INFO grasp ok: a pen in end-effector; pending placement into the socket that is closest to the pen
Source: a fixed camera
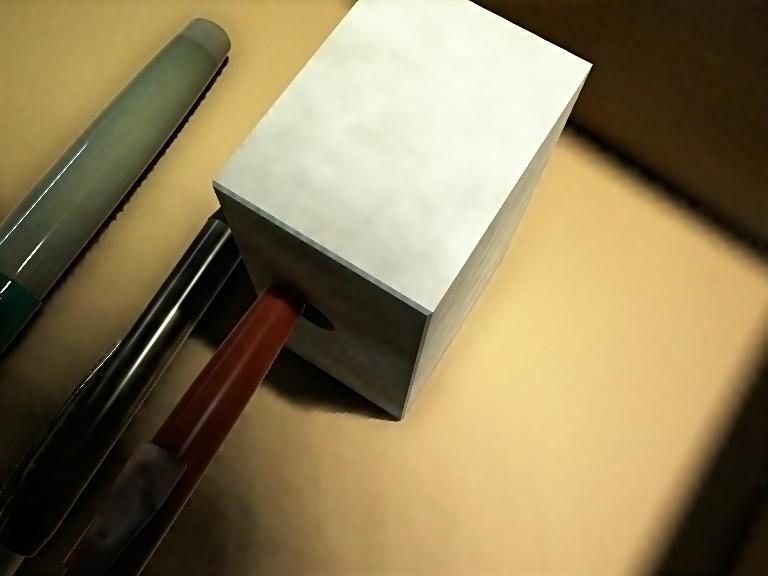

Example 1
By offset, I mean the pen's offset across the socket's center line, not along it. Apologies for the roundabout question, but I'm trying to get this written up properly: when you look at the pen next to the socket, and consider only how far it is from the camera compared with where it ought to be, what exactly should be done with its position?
Move it farther from the camera
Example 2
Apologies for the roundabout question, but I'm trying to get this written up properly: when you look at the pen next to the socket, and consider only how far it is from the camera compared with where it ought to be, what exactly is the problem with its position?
It's too close to the camera
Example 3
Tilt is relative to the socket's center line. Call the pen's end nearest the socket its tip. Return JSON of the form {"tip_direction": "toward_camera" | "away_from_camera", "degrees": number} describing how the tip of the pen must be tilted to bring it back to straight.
{"tip_direction": "toward_camera", "degrees": 4}
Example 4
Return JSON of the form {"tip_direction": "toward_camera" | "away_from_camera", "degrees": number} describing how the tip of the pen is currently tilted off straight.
{"tip_direction": "away_from_camera", "degrees": 4}
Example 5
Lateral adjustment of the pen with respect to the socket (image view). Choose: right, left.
Right
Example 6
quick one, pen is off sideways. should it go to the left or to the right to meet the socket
to the right
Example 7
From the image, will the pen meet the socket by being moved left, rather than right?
No
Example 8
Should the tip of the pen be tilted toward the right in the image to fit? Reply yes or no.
yes
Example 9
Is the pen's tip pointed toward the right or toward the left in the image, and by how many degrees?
Toward the left, 2°
